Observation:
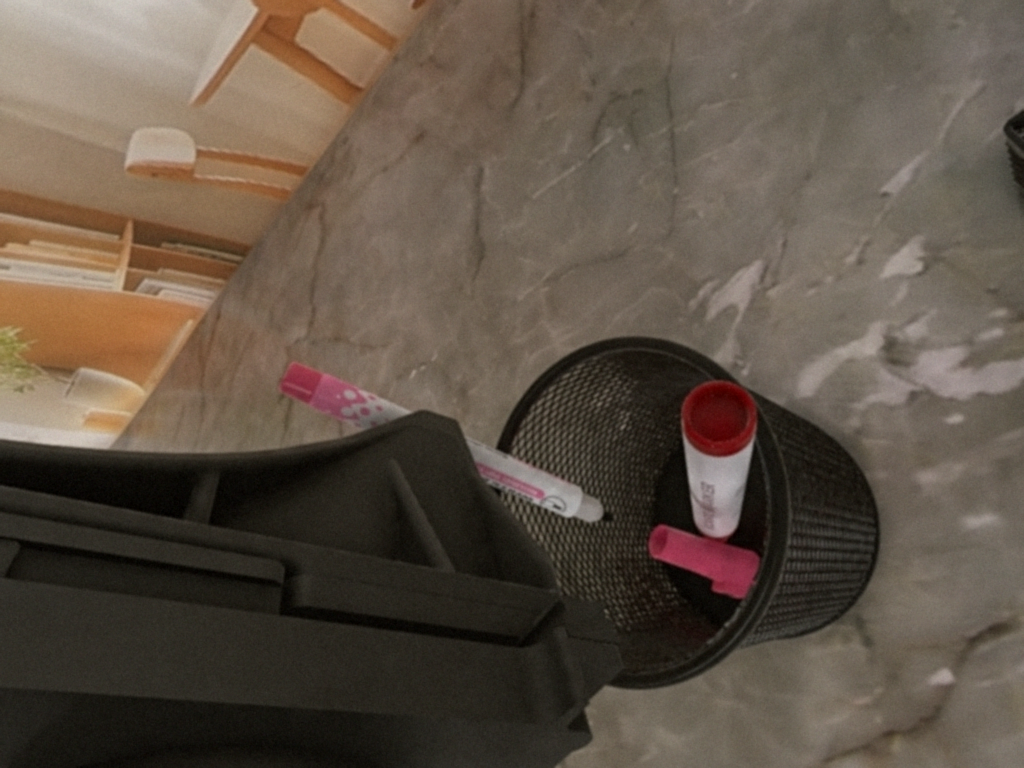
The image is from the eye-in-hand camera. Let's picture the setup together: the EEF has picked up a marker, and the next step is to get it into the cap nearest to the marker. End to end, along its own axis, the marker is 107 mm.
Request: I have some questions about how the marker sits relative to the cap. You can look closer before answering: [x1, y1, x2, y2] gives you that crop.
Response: [520, 410, 710, 600]
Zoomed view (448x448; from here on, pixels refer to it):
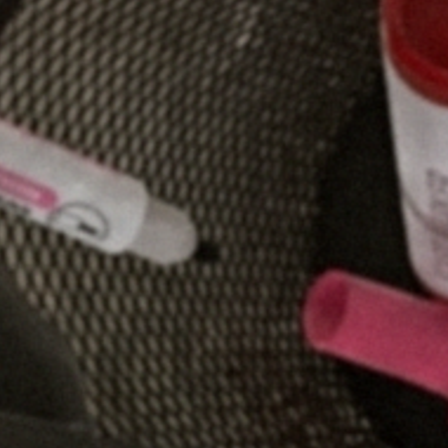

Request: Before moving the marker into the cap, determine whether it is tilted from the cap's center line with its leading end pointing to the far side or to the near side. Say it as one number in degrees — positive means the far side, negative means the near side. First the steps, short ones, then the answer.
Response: Leading end at [221, 259]
30 mm back along its center line: [28, 174]
If it were straight, that would be at [21, 189]
The difference has a component of 2.0 px to the near side
At about 2.75 px/mm, that's 2.0 / 2.75 = 0.7 mm
Its back end leans asin(0.7 / 30) = 1° that way, so its leading end points to the far side
So: 1

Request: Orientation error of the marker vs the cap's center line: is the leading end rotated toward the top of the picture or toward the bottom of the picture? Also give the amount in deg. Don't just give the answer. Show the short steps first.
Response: Leading end at [221, 259]
30 mm back along its center line: [28, 174]
If it were straight, that would be at [21, 189]
The difference has a component of 16.5 px toward the top of the picture
At about 7.93 px/mm, that's 16.5 / 7.93 = 2.1 mm
Its back end leans asin(2.1 / 30) = 4° that way, so its leading end points toward the bottom of the picture
So: Down, 4°

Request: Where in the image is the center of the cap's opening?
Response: [325, 308]

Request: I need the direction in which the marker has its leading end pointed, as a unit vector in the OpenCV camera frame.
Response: [0.86, 0.42, 0.28]

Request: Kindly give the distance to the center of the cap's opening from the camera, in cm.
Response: 21.0 cm

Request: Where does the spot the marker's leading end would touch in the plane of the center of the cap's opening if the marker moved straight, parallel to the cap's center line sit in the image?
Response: [330, 297]
